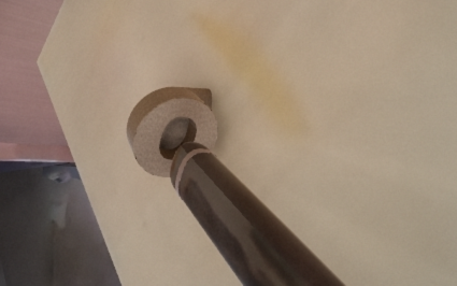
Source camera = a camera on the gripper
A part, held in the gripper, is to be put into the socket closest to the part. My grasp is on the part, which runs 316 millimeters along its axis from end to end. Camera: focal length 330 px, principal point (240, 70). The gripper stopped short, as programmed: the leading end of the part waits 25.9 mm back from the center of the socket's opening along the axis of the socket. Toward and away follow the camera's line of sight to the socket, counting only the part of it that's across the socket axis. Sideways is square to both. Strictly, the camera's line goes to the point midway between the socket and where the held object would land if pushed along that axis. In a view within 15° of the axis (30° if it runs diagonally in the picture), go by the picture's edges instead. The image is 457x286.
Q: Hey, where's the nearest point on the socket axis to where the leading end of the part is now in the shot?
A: (191, 157)
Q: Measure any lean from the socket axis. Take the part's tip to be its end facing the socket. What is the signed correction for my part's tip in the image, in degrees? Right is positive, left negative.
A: 4°
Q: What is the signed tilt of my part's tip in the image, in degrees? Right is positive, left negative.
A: -4°
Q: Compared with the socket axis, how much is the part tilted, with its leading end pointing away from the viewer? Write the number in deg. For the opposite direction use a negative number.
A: 1
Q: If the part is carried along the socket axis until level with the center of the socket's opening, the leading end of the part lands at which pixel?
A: (173, 143)
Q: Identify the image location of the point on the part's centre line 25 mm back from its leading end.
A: (203, 182)
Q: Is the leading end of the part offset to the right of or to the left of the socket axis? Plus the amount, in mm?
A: left, 4.4 mm
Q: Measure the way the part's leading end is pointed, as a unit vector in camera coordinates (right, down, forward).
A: [-0.52, -0.23, 0.82]
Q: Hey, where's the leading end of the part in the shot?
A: (186, 162)
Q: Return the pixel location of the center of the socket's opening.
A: (178, 138)
